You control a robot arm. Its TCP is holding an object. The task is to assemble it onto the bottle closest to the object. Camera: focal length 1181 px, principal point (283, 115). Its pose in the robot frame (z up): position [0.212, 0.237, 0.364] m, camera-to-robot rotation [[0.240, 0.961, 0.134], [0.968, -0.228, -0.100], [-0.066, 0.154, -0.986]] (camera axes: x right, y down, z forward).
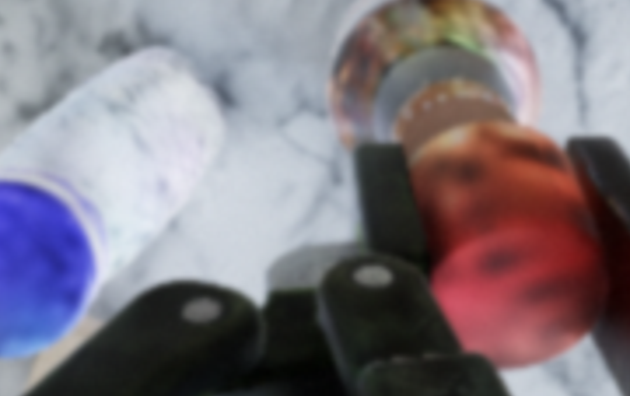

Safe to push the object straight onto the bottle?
Not yet. Swing the object's back end 5.9° left and 24.3° toward the top of the picture, pivoting on its leading end. Shift the object 0.6 mm left. Then push it straight on.

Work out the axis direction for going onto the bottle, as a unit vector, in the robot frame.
[0.00, 0.00, -1.00]

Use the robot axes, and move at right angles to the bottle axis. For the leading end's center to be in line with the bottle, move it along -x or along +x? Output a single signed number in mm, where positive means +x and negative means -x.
-0.1

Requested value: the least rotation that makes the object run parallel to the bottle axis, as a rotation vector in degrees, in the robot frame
[0, -25, 0]

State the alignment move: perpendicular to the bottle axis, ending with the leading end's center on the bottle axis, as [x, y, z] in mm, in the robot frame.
[-0.1, -0.5, 0.0]

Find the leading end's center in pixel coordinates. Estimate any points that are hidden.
(483, 197)

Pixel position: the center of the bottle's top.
(463, 161)

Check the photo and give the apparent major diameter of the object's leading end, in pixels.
186 px

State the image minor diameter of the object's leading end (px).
144 px

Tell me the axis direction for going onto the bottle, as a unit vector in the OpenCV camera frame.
[0.07, -0.15, 0.99]

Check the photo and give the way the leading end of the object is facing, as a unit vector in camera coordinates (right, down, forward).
[-0.04, -0.55, 0.84]

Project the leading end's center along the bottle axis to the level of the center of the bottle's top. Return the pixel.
(467, 161)

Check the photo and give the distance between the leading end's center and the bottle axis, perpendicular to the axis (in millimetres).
0.6 mm
